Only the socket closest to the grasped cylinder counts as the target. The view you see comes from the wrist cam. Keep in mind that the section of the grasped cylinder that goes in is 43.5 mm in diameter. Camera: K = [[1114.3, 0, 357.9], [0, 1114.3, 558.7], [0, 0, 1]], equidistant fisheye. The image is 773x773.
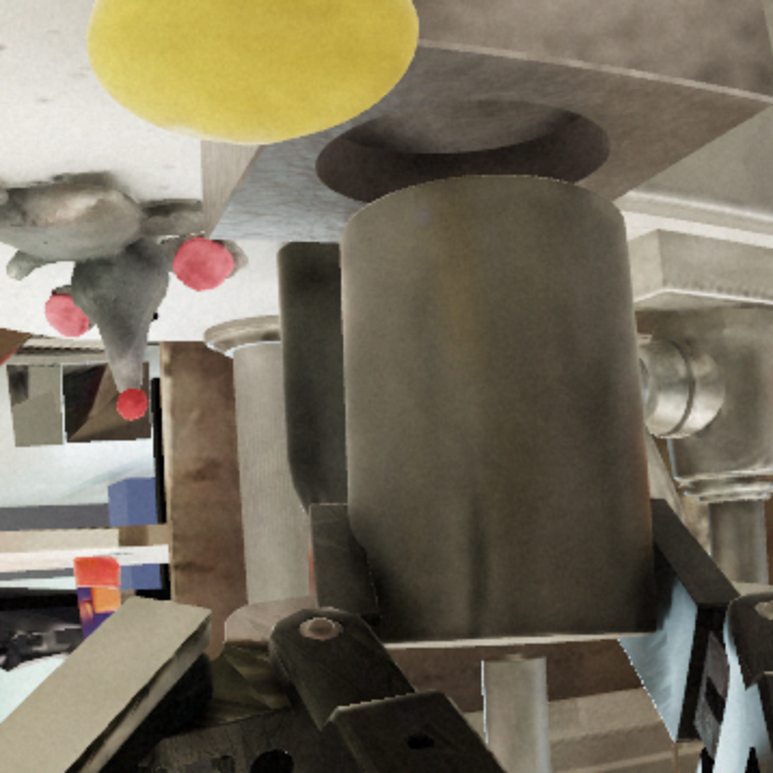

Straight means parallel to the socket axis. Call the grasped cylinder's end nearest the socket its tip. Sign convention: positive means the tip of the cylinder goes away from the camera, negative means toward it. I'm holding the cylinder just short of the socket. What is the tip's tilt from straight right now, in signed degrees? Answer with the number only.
5
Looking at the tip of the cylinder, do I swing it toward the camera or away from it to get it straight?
Toward
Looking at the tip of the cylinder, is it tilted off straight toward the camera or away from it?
Away
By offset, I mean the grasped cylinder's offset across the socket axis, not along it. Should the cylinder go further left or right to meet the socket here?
left
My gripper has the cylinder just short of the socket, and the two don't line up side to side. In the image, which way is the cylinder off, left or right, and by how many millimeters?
Right, 1.9 mm
